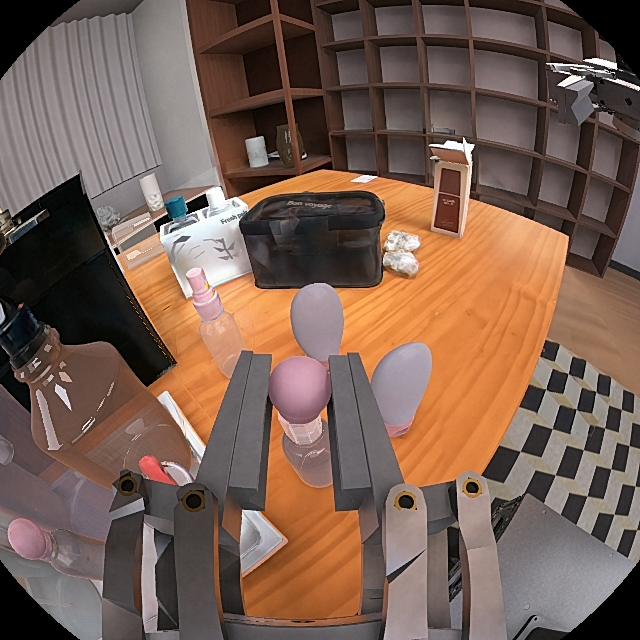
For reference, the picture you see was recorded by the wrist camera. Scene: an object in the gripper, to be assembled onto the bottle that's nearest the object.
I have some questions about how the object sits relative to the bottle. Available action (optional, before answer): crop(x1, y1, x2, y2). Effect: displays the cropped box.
crop(240, 360, 350, 470)
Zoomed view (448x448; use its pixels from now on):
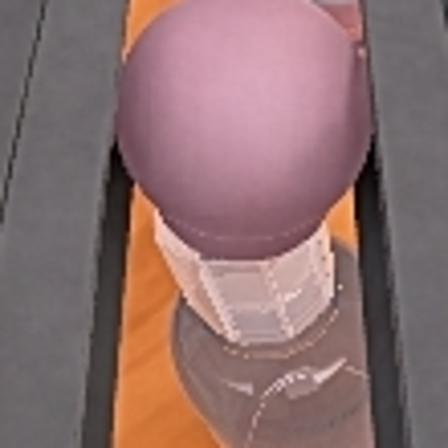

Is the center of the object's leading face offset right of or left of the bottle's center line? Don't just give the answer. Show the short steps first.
Lower end at [242, 185], bottle at [232, 198]
Gap along the axis ≈ 2.7 mm
Pushed straight on, it lands at [247, 197]
Its miss has a component of 14.6 px right
Scale that way ≈ 9.21 px/mm
Offset = 14.6 / 9.21 = 1.6 mm
Final answer: right

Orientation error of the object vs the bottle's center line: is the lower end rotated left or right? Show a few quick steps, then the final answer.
Lower end at [242, 185]
20 mm back along its center line: [244, 66]
If it were straight, that would be at [206, 78]
The difference has a component of 39.6 px right
At about 10.77 px/mm, that's 39.6 / 10.77 = 3.7 mm
Its back end leans asin(3.7 / 20) = 11° that way, so its lower end points left
Final answer: left

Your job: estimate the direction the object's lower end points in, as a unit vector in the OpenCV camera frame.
[-0.06, 0.78, 0.62]
